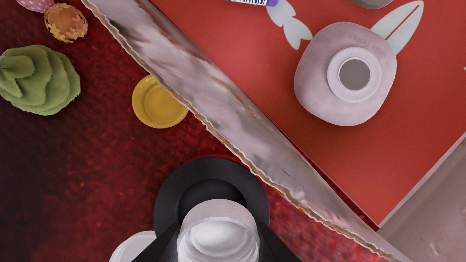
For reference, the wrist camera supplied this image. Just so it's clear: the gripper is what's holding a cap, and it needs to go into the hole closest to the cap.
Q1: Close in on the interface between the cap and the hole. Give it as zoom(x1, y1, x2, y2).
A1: zoom(110, 102, 270, 262)
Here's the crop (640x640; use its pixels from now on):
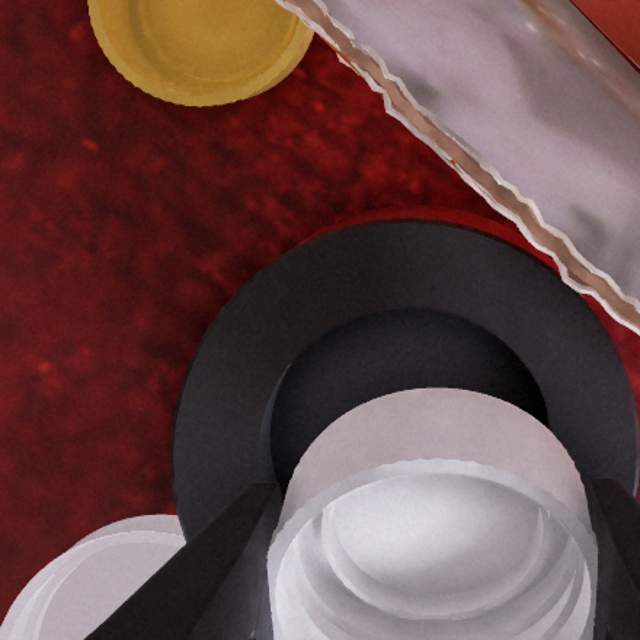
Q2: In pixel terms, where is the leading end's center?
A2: (436, 505)
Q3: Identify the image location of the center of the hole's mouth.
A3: (406, 454)
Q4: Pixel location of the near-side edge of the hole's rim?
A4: (424, 306)
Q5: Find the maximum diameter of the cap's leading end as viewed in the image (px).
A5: 292 px
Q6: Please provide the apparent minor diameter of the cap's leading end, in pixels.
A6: 235 px
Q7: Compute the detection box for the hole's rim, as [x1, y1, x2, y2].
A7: [258, 306, 553, 603]
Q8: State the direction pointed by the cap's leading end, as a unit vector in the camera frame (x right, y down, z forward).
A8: [-0.03, -0.34, 0.94]
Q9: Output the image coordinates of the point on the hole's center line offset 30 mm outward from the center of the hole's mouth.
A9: (390, 551)
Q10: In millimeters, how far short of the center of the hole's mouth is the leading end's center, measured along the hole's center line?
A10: 16.8 mm
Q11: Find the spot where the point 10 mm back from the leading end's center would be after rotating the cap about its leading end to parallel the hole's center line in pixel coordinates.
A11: (434, 541)
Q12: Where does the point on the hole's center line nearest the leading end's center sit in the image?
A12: (398, 502)
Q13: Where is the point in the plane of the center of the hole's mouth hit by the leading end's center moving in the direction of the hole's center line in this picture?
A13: (440, 456)
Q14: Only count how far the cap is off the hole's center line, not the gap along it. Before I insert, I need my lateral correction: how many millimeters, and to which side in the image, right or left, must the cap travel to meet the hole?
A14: 4.4 mm, left
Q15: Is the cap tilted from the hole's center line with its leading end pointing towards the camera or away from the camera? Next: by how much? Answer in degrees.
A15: Towards, 21 degrees
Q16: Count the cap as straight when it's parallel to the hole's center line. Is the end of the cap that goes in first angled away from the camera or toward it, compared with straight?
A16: toward
